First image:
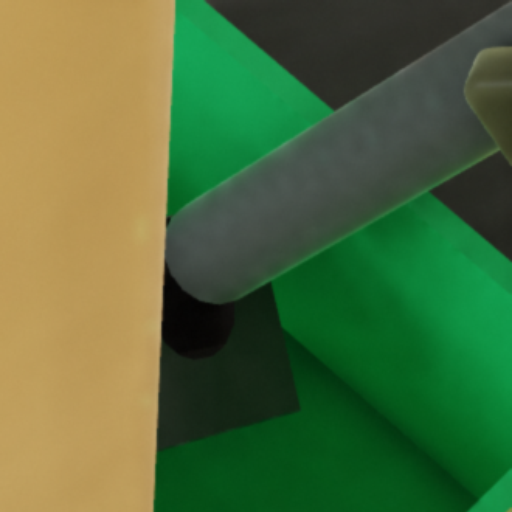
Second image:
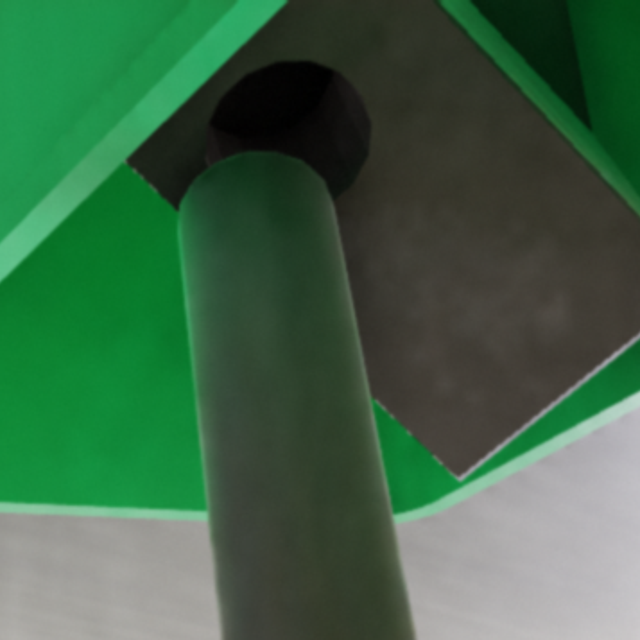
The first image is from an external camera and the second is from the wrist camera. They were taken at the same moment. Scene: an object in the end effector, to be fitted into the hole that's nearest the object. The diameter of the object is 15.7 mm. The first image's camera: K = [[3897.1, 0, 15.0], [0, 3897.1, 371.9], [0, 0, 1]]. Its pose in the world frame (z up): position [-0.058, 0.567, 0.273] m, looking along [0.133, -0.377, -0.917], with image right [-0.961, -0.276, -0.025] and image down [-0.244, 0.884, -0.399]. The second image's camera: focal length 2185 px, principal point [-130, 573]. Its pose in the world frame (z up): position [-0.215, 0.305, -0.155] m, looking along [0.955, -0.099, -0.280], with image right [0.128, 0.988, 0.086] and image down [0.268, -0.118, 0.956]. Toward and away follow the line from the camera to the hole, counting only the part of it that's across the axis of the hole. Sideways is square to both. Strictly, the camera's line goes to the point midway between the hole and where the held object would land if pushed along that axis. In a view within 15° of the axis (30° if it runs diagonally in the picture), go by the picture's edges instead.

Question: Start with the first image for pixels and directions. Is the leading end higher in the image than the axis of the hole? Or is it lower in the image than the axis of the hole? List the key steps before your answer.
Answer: Leading end at [205, 256], hole at [192, 302]
Gap along the axis ≈ 5.8 mm
Pushed straight in, it lands at [179, 261]
Its miss has a component of 42.6 px up in the image
Scale that way ≈ 6.69 px/mm
Offset = 42.6 / 6.69 = 6.4 mm
So: Higher

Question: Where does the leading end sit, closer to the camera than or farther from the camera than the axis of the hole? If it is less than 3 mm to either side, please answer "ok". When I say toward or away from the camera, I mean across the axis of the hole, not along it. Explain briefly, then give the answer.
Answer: The first image: leading end at [205, 256], hole at [192, 302]
The second image: leading end at [253, 208], hole at [288, 140]
Let g be the gap along the axis, d the offset away from the first image's camera, and s the offset downward in the first image
s ≈ -6.4 mm
In the first image it looks 3.3 mm out along the axis: 0.68 g + 0.73 d + 0.01 s = 3.3
In the second image it looks 5.0 mm out along the axis: 0.38 g - 0.87 d - 0.32 s = 5.0
Solving: g = 5.8 mm, d = -0.8 mm
So: ok

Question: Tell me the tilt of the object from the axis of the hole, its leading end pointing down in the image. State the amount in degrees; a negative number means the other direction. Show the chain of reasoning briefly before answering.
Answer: Leading end at [205, 256]
50 mm back along its center line: [386, 147]
If it were straight, that would be at [447, 201]
The difference has a component of 65.6 px up in the image
At about 7.25 px/mm, that's 65.6 / 7.25 = 9.0 mm
Its back end leans asin(9.0 / 50) = 10° that way, so its leading end points down in the image
So: 10

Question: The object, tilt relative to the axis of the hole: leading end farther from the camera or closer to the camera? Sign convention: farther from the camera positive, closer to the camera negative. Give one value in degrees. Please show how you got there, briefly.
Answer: Leading end at [205, 256]
50 mm back along its center line: [386, 147]
If it were straight, that would be at [447, 201]
The difference has a component of 40.0 px closer to the camera
At about 5.02 px/mm, that's 40.0 / 5.02 = 8.0 mm
Its back end leans asin(8.0 / 50) = 9° that way, so its leading end points farther from the camera
So: 9
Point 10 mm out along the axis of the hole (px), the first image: [237, 293]
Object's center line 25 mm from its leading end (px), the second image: [276, 363]
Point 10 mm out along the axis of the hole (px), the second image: [301, 175]
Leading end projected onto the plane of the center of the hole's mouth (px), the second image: [246, 187]
